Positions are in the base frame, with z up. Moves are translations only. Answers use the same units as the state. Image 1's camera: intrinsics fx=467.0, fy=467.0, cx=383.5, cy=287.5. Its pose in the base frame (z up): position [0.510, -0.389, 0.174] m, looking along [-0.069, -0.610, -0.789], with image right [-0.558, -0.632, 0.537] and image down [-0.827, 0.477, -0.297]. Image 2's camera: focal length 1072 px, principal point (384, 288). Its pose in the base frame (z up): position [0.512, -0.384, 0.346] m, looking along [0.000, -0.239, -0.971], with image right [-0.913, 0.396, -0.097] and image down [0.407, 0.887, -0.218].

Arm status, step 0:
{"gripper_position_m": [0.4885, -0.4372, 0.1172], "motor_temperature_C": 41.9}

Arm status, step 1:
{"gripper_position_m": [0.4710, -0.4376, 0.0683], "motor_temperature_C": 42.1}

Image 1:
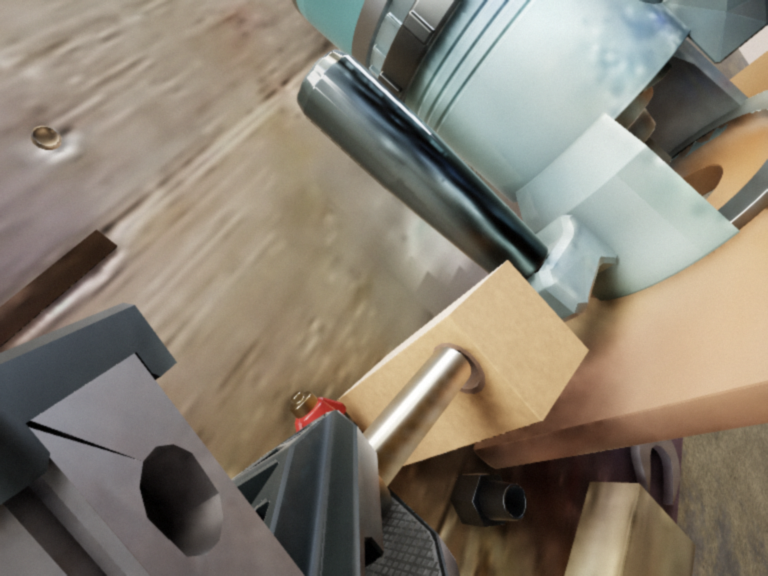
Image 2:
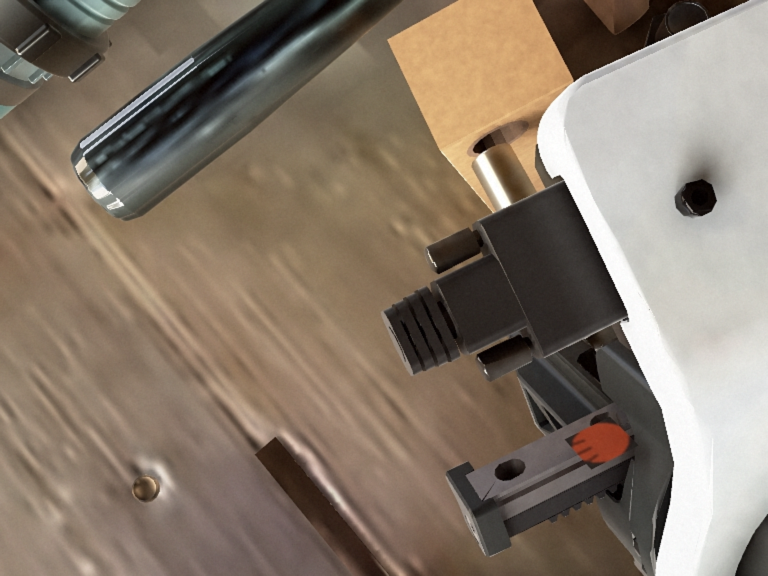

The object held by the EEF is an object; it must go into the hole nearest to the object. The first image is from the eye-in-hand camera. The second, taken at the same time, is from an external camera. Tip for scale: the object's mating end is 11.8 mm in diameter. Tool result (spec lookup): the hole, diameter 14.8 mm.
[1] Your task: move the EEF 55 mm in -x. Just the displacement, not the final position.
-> [-0.0550, 0.0000, 0.0000]
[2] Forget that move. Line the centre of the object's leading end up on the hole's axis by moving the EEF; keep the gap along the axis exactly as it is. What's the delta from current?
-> [-0.0046, 0.0000, -0.0060]
